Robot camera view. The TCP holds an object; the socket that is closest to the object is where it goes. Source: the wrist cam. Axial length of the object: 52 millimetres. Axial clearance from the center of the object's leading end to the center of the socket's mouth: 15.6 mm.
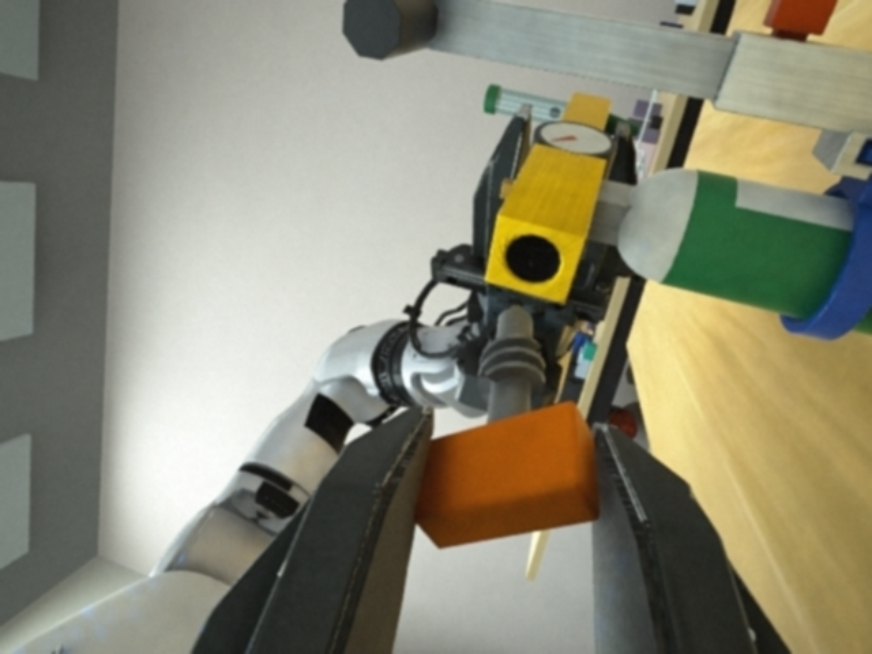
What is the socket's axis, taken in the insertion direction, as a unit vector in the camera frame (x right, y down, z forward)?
[0.31, -0.63, 0.71]
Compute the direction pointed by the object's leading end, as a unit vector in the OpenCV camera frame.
[0.16, -0.59, 0.79]
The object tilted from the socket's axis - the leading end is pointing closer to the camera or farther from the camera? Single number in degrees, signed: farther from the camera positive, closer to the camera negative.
6
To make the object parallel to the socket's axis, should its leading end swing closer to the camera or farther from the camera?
Closer
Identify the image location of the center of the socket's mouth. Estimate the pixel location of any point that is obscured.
[531, 260]
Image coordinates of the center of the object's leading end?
[516, 309]
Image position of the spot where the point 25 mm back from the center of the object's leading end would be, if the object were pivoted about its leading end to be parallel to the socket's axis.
[487, 393]
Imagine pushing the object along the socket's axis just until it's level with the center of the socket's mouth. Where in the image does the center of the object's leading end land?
[530, 269]
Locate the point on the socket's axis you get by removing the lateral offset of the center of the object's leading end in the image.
[517, 300]
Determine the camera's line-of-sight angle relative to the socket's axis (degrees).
34
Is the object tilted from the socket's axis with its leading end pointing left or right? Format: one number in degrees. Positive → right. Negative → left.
-8
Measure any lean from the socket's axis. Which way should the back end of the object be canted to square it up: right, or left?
It should be canted left.
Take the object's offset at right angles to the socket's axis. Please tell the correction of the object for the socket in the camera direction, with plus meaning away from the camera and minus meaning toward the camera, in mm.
-2.5 mm
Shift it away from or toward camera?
Toward
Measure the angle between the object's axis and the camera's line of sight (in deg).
35
